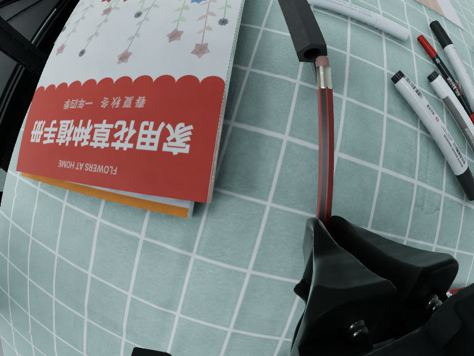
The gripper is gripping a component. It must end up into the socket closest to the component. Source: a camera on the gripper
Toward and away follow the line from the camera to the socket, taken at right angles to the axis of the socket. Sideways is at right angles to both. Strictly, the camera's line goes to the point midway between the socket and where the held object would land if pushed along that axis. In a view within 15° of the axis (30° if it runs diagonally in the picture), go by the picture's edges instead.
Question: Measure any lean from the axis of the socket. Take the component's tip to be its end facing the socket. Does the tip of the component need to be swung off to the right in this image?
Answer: No.
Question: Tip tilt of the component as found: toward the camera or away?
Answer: As found, the tip is tilted 9° toward the camera.
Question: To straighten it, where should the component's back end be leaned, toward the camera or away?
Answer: It should be leaned toward the camera.
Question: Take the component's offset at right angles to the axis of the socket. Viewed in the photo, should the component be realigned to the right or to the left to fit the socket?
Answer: Left
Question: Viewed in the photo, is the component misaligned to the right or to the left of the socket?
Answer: Right
